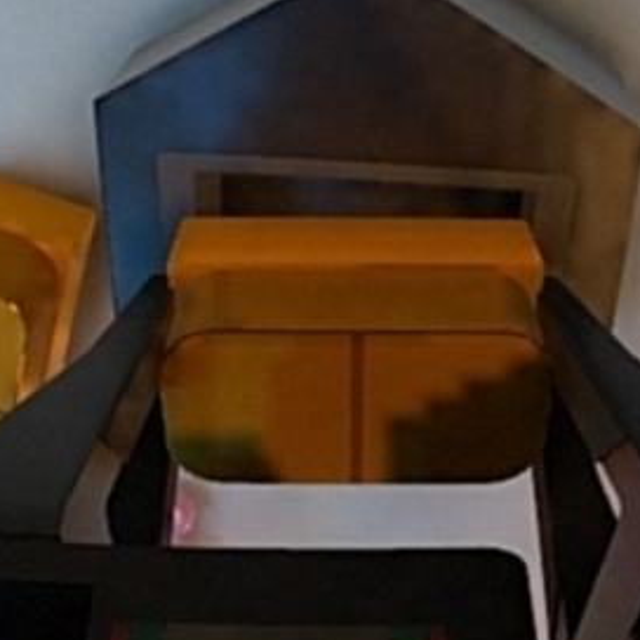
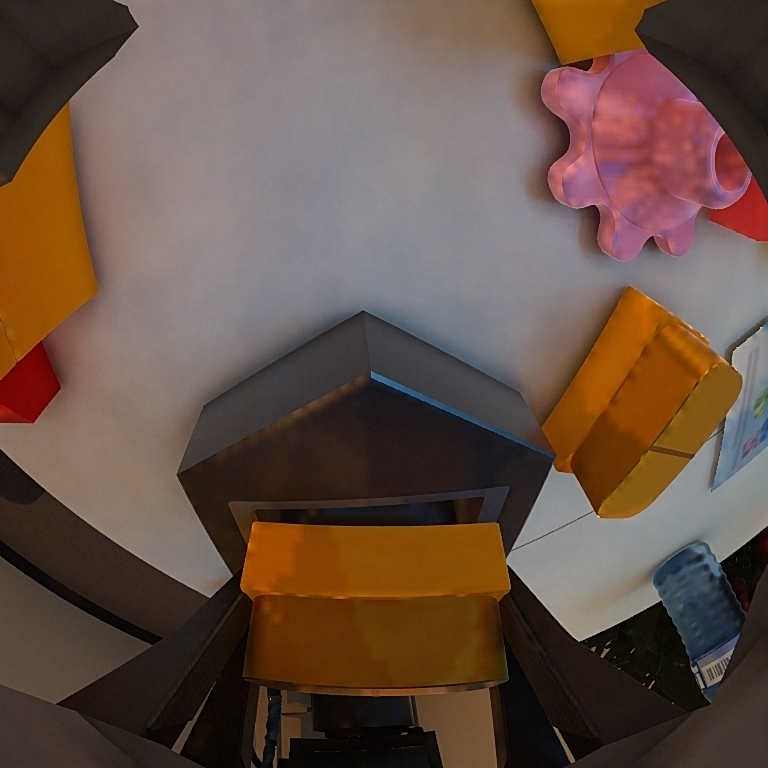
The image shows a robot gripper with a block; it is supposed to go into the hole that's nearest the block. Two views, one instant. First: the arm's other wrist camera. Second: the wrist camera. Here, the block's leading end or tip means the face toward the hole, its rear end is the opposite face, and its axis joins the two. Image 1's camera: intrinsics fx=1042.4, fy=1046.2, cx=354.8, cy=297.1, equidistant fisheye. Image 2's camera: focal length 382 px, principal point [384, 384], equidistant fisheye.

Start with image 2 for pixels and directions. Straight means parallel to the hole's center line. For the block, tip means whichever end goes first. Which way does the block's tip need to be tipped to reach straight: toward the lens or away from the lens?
Away from the lens, by 5°.
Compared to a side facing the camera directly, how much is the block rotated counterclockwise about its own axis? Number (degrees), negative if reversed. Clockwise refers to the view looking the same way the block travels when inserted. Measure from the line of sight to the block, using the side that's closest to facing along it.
+1
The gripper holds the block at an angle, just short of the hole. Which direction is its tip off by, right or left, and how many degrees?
Right, 5 degrees
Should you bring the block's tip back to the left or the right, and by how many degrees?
The left, 5°
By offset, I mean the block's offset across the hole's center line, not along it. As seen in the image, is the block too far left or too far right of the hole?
Too far right
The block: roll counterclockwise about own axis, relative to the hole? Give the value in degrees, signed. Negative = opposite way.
+1
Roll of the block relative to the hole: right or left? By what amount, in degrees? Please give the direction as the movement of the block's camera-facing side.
Left, 1°
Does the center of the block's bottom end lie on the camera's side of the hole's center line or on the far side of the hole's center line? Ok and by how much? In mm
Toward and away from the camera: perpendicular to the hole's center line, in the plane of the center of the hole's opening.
Camera's side, 3.9 mm
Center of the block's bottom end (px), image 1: [354, 293]
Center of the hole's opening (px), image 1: [361, 255]
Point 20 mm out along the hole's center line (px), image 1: [352, 313]
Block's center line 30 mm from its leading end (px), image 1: [356, 379]
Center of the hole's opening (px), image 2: [371, 537]
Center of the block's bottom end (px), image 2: [375, 551]
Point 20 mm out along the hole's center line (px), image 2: [377, 598]
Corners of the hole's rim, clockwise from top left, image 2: [253, 509], [485, 496], [465, 553], [276, 565]
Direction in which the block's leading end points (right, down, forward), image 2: [-0.01, -0.64, 0.77]
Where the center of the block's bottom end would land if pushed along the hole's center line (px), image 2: [373, 530]
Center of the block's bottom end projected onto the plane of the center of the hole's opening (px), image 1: [357, 273]
